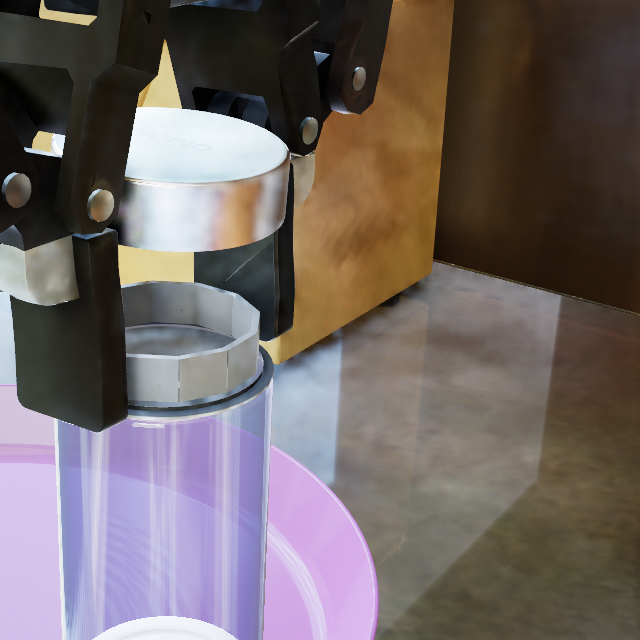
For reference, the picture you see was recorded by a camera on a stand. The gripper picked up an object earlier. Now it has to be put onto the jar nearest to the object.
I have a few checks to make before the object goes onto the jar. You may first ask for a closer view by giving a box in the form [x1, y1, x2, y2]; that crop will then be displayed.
[0, 50, 360, 410]
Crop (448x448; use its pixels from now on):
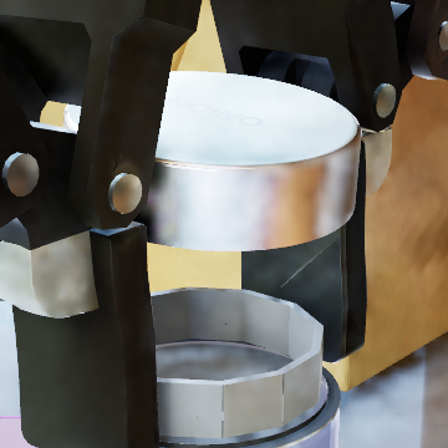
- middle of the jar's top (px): (204, 332)
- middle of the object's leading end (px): (210, 194)
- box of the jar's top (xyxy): [82, 286, 323, 384]
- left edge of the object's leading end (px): (62, 186)
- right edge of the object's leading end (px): (354, 202)
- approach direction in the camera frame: [-0.05, 0.91, 0.41]
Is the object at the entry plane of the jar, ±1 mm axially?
no
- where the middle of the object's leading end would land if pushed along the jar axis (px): (209, 333)
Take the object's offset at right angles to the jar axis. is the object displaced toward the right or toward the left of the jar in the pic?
toward the right
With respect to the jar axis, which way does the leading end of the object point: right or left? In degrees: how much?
left, 3°
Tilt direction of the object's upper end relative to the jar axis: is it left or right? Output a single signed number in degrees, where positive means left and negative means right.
-3
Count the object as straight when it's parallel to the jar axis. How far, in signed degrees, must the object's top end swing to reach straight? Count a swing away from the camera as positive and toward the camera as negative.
+2°
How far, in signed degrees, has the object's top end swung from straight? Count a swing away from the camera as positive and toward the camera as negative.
-2°
